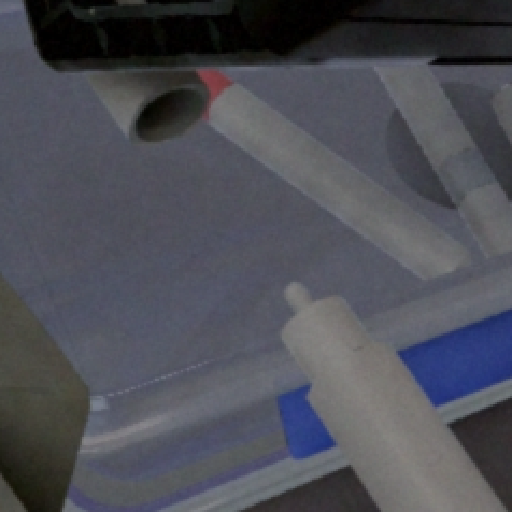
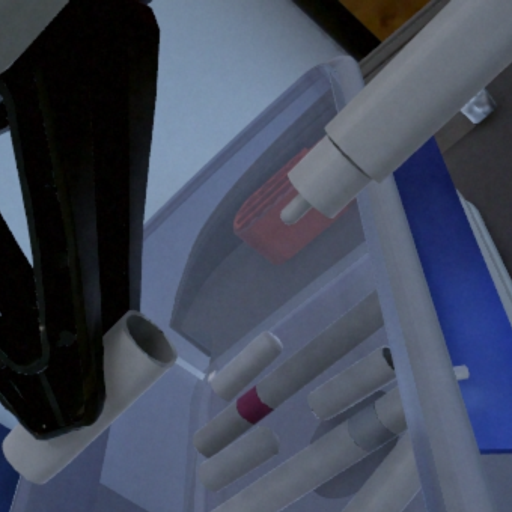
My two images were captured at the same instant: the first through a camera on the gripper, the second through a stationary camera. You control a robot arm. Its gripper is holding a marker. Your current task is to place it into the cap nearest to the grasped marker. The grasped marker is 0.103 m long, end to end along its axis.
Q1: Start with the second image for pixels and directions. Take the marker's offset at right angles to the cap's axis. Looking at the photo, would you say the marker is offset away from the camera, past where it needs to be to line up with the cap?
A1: Yes

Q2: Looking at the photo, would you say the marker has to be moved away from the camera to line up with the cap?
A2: No

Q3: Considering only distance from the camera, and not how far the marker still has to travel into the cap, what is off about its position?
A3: It is too far from the camera

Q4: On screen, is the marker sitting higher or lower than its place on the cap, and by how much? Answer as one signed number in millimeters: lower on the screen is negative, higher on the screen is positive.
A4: -1.6 mm

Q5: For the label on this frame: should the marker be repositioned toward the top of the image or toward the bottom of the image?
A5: Top
